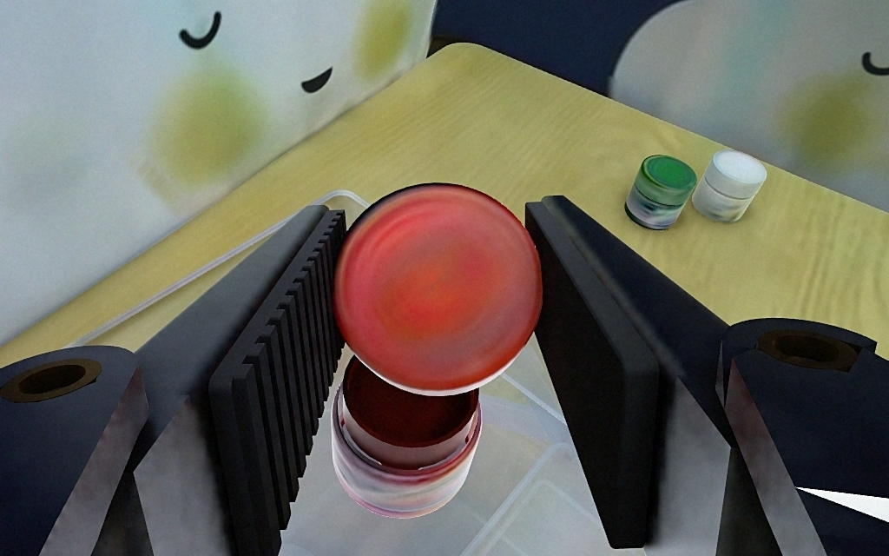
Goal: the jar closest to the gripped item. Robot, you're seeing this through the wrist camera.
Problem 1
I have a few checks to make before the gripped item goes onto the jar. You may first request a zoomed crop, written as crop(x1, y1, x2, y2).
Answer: crop(220, 120, 640, 540)
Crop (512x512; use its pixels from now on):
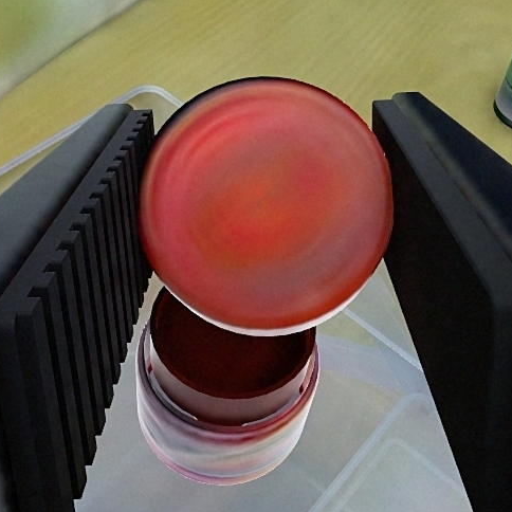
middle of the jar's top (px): (234, 322)
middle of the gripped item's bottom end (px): (266, 215)
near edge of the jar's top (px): (221, 398)
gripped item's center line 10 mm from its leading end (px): (264, 200)
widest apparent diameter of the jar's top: 167 px
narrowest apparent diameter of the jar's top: 143 px
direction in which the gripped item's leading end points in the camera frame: [0.01, 0.23, 0.97]
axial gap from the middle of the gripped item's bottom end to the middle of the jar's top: 27.7 mm
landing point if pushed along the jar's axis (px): (248, 321)
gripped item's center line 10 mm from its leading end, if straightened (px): (274, 166)
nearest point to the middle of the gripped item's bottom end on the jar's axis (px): (249, 216)
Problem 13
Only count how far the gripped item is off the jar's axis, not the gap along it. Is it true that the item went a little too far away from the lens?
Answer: Yes
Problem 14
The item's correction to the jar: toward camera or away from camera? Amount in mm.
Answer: Toward camera, 0.6 mm.
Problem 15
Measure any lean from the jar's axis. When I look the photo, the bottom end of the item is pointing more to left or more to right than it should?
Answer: right
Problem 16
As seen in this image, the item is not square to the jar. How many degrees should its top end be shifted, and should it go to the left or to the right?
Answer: 4 degrees, to the right
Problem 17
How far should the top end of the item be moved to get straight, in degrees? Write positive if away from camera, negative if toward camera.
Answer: +30°
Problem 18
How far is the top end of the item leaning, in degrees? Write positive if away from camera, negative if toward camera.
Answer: -30°
